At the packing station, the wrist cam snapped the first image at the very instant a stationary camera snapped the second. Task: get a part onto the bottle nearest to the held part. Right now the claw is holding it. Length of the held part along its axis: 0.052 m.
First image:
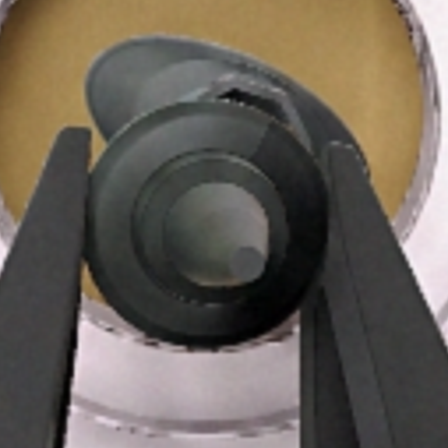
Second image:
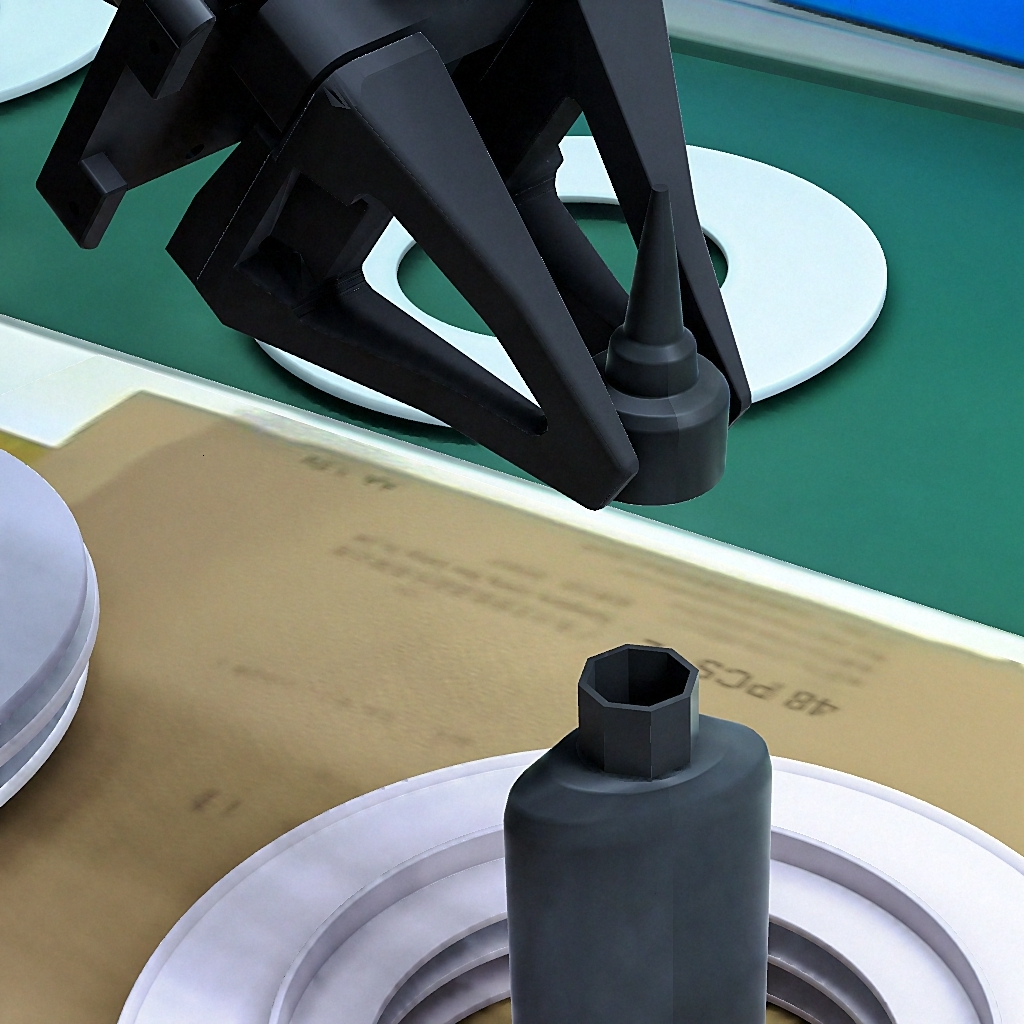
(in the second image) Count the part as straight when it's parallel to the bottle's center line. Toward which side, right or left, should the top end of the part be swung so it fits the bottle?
left

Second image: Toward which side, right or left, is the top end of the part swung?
right

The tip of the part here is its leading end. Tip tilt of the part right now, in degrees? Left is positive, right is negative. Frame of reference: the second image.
+2°

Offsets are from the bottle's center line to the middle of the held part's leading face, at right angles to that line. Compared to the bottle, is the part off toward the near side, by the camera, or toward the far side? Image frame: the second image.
Toward the far side, 8.2 mm.

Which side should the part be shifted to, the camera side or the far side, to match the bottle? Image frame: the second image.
The camera side, 8.2 mm.

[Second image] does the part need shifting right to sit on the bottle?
no

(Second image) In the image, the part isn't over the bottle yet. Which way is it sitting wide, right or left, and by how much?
Right, 1.7 mm

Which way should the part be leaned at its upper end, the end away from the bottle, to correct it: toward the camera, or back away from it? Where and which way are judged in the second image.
Back away from it
